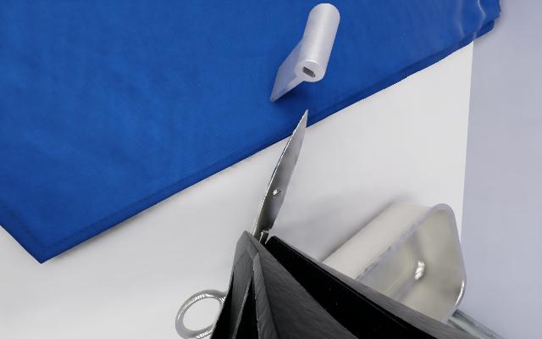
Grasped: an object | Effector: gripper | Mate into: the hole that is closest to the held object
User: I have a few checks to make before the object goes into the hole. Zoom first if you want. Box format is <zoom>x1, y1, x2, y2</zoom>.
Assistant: <zoom>220, 0, 380, 160</zoom>
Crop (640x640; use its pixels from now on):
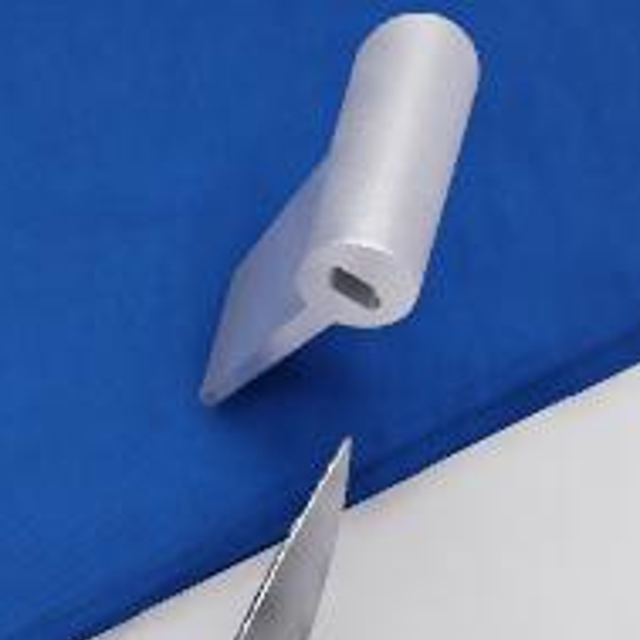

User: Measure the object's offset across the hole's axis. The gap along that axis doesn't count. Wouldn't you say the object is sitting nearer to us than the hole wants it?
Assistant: Yes

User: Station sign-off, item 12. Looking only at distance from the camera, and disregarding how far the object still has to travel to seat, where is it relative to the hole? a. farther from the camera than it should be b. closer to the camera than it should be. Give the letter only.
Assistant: b

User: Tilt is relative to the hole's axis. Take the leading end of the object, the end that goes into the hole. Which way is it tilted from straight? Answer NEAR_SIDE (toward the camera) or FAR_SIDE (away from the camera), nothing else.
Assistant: NEAR_SIDE

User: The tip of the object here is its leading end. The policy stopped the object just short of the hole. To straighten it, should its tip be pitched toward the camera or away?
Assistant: Its tip should be pitched away from the camera.

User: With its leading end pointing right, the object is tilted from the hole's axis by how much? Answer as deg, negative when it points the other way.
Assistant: 5.4

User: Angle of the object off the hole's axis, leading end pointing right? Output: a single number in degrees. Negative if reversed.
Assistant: 5.4

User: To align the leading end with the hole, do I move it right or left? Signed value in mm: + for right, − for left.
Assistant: -5

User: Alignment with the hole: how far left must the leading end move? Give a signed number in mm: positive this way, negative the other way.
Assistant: 5

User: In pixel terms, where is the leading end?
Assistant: (349, 438)

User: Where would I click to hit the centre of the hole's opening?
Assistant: (354, 289)

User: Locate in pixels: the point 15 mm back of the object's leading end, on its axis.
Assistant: (307, 545)

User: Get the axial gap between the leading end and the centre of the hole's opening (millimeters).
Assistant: 24

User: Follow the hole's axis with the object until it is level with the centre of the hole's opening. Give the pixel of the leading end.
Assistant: (397, 267)

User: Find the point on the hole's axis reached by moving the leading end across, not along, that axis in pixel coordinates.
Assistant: (309, 448)
